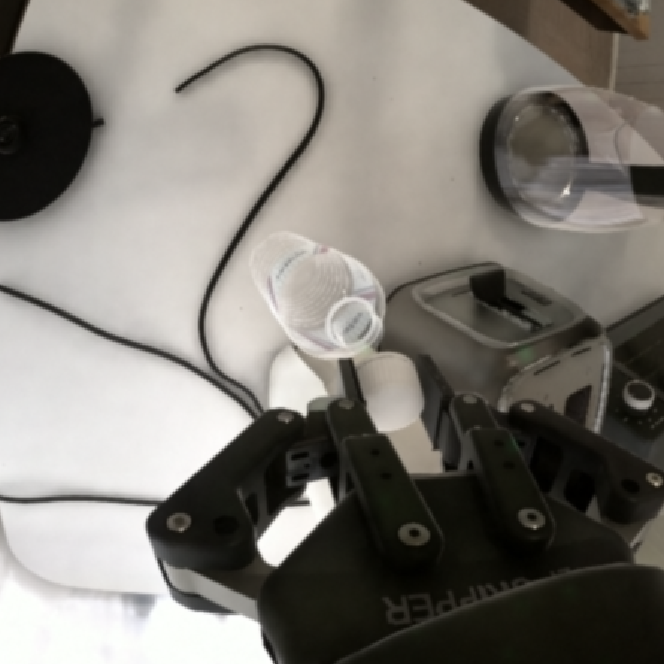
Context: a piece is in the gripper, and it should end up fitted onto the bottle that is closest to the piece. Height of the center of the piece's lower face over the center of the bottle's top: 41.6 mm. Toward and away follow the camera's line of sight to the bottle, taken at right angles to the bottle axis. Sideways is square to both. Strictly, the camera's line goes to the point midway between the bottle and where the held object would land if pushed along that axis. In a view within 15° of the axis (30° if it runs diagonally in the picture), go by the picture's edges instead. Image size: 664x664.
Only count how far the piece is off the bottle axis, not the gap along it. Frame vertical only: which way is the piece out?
Toward the bottom
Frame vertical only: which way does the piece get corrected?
Toward the top
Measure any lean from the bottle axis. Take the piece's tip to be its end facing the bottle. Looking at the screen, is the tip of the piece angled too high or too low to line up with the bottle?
Too high
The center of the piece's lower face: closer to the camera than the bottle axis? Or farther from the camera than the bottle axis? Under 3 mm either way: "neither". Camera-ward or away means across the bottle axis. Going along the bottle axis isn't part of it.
closer
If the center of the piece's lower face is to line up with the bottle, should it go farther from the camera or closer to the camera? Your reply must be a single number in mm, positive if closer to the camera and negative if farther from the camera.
-4
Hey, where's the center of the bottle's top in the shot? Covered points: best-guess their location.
(363, 333)
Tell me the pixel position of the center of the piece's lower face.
(383, 377)
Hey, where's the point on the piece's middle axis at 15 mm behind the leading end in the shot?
(389, 404)
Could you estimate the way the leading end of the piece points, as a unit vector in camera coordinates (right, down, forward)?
[-0.04, -0.66, 0.75]
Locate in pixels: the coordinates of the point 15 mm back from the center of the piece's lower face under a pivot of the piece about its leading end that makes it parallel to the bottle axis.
(399, 393)
